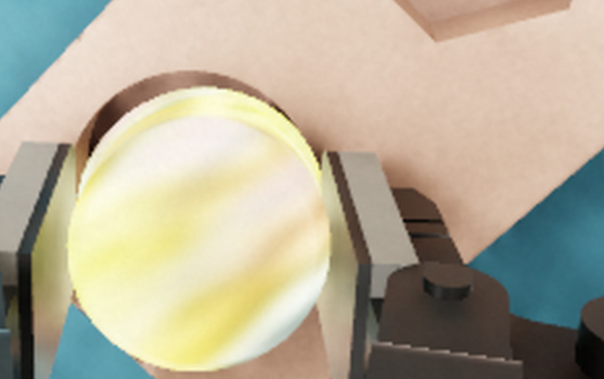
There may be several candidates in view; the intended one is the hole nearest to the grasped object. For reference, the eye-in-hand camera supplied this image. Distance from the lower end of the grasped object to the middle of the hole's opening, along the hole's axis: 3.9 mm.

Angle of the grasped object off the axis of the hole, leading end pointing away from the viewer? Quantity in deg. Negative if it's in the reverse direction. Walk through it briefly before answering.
If it were straight, the grasped object would be seen about 22° from end-on
It's seen about 14° from end-on
Its tail end leans 22 - 14 = 8° toward the viewer, so its leading end points away from the viewer
Final answer: 8
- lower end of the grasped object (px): (200, 206)
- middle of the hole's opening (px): (189, 191)
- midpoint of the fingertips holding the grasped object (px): (196, 229)
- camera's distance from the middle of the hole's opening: 16.9 cm
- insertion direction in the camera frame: [0.12, -0.29, 0.95]
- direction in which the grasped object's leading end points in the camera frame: [0.01, -0.17, 0.99]
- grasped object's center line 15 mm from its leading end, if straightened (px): (185, 247)
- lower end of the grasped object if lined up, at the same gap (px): (185, 201)
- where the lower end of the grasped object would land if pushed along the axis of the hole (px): (203, 197)
